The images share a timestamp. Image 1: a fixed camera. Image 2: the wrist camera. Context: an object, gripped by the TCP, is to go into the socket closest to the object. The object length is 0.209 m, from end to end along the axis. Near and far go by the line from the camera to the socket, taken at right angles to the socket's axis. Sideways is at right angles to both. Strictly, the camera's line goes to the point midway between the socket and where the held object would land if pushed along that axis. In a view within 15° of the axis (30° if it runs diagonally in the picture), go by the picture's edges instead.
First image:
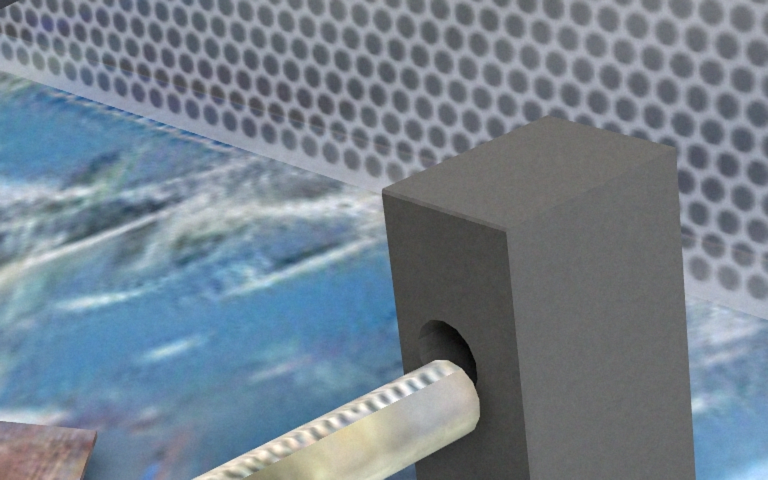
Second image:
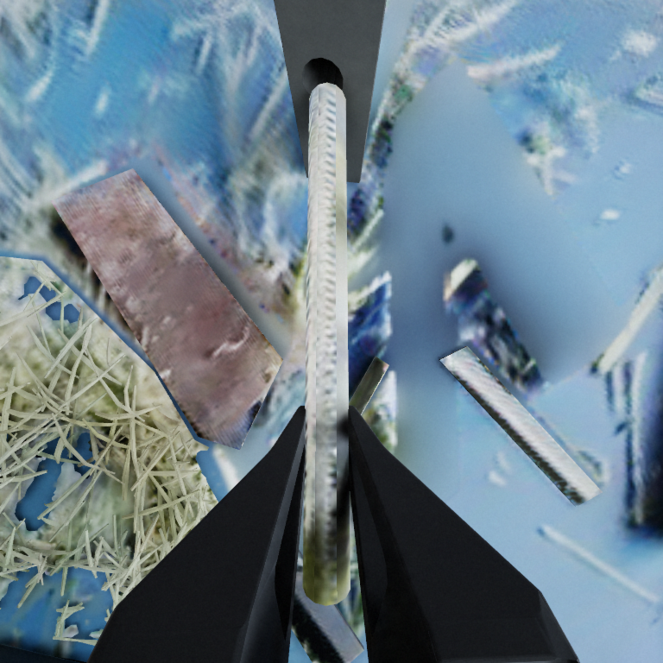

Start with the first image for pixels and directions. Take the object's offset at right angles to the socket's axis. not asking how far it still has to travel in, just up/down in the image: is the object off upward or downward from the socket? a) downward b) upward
a

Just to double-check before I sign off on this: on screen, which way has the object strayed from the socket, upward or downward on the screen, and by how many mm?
Downward, 7.9 mm

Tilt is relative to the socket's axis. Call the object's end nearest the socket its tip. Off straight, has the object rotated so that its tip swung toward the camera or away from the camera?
Away from the camera

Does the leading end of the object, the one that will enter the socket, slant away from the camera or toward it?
away
